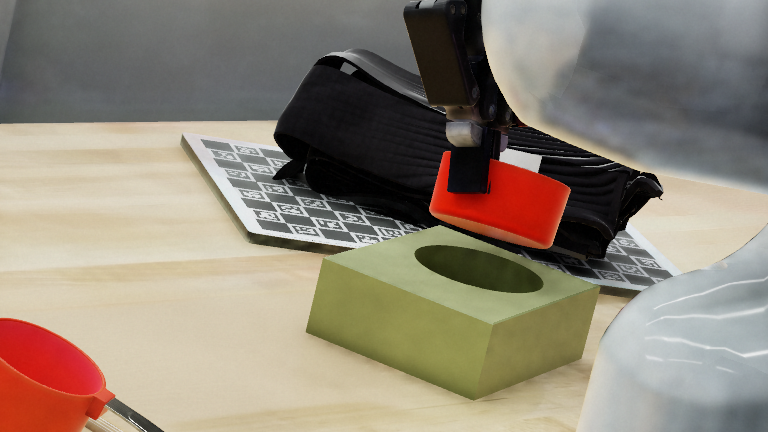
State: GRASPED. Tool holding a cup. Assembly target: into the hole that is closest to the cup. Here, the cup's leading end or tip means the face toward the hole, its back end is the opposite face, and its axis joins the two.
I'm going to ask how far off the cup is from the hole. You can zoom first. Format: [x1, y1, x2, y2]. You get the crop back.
[350, 100, 630, 380]
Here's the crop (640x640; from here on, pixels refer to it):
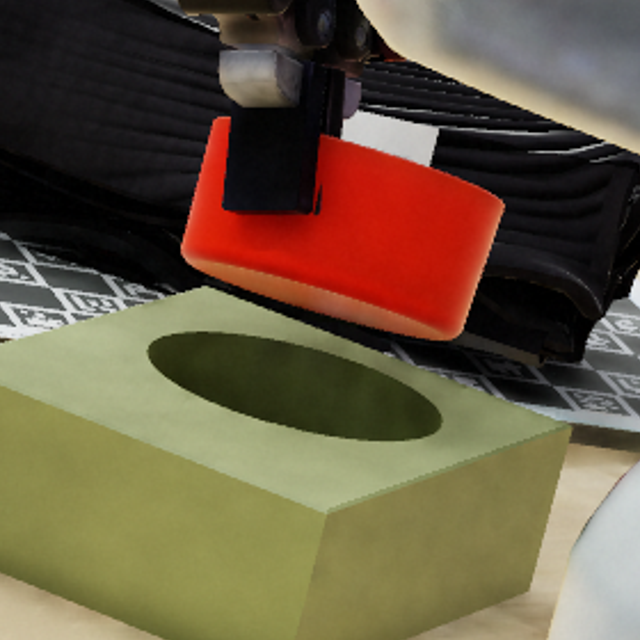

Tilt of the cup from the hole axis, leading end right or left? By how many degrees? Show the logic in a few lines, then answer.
Leading end at [318, 300]
30 mm back along its center line: [353, 182]
If it were straight, that would be at [347, 183]
The difference has a component of 5.1 px right
At about 4.15 px/mm, that's 5.1 / 4.15 = 1.2 mm
Its back end leans asin(1.2 / 30) = 2° that way, so its leading end points left
=> Left, 2 degrees

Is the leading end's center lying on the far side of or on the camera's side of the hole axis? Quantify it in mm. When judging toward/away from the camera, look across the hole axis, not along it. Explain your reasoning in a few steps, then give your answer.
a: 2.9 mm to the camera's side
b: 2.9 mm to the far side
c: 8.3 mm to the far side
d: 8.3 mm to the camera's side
Leading end at [318, 300], hole at [294, 385]
Gap along the axis ≈ 19.7 mm
Pushed straight in, it lands at [298, 376]
Its miss has a component of 9.4 px away from the camera
Scale that way ≈ 1.13 px/mm
Offset = 9.4 / 1.13 = 8.3 mm
=> c

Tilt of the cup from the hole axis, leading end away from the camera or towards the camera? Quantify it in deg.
Towards, 20 degrees

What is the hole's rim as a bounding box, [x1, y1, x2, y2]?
[147, 331, 442, 441]

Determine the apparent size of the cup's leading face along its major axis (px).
287 px

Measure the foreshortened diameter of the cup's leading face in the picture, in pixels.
26 px

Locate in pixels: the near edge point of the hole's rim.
[284, 426]

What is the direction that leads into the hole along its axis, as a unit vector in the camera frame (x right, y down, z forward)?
[-0.23, 0.94, 0.26]

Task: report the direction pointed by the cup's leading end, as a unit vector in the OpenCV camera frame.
[-0.29, 0.95, -0.08]

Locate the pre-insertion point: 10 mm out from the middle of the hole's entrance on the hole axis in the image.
[304, 346]

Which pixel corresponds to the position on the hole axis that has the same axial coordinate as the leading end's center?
[314, 309]
